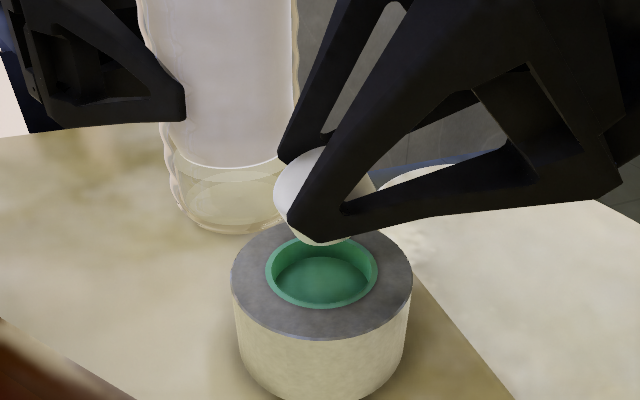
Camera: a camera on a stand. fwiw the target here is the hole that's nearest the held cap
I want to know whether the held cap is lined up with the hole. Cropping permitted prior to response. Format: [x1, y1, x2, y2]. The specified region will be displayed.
[200, 120, 440, 360]
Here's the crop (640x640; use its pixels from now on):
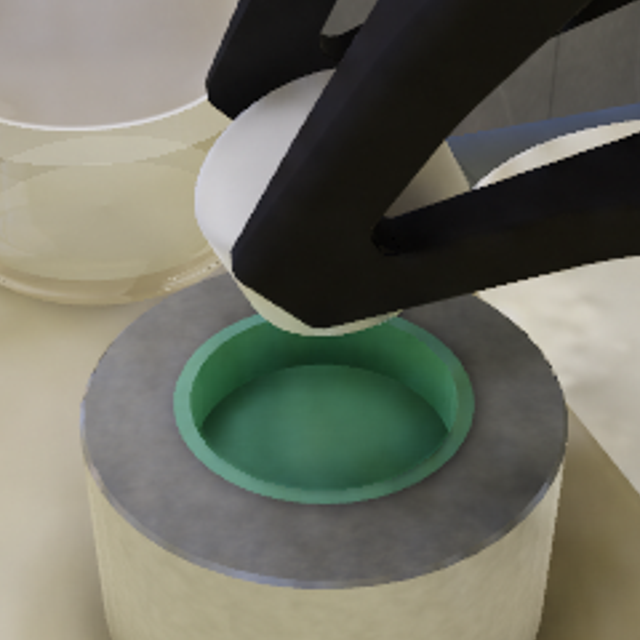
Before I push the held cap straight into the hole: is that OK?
No. Tilt the held cap's top 23° right and 14° to the far side, pivoting on its lower end. Shift the held cap 4 mm left and 11 mm to the near side. Then guide it straight in.
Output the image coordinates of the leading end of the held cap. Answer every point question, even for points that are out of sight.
(354, 234)
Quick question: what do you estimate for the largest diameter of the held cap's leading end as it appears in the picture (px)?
247
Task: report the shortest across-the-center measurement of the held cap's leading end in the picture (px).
169
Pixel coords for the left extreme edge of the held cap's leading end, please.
(243, 265)
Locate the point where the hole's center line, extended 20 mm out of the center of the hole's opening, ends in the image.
(324, 259)
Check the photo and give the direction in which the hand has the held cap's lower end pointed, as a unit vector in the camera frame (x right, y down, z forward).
[0.40, 0.64, 0.66]
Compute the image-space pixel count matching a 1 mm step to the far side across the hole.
5.4
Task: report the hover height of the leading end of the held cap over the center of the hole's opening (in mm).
16
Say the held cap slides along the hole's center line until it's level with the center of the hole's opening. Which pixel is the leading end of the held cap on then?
(352, 338)
